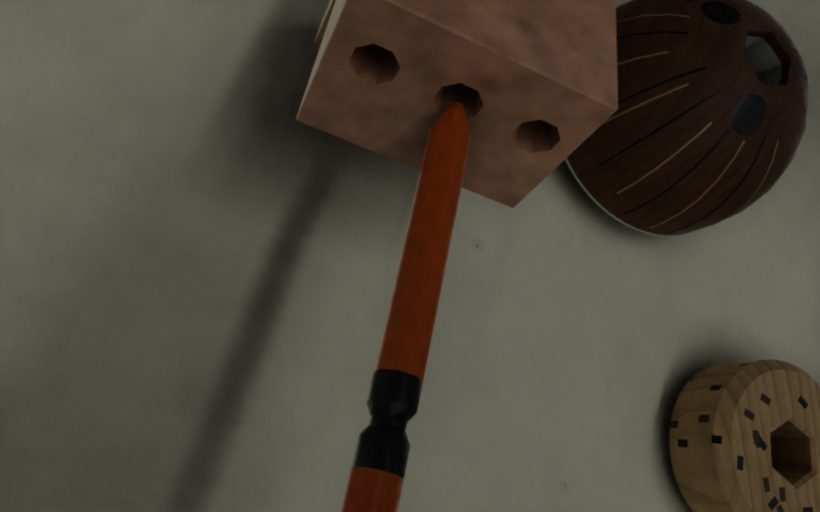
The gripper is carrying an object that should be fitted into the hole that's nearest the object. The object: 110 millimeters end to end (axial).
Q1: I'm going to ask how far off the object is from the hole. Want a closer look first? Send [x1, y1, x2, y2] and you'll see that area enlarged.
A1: [370, 40, 560, 230]
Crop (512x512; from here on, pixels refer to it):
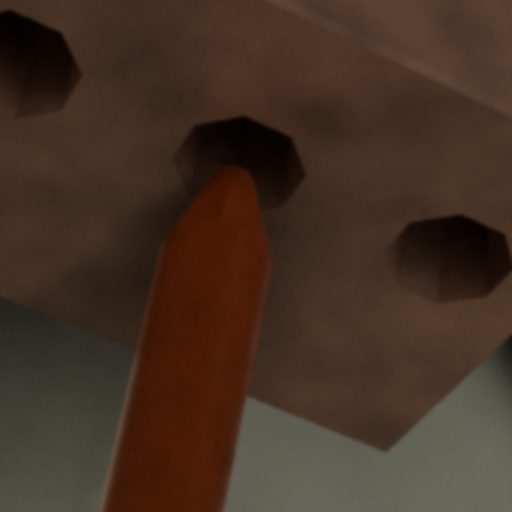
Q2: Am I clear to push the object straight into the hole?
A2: Not yet. Swing the object's tail end 2 degrees to the right and 6 degrees nearer to the camera, pivoting on its leading end. Shift the object 1 mm nearer to the camera. Then guide it straight in.
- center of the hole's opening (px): (238, 167)
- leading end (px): (232, 178)
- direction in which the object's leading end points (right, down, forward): [0.20, -0.88, 0.44]
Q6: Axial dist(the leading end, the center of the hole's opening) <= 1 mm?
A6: yes
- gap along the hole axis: 0 mm
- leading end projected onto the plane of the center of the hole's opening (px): (233, 174)
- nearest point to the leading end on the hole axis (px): (238, 171)
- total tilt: 6 degrees
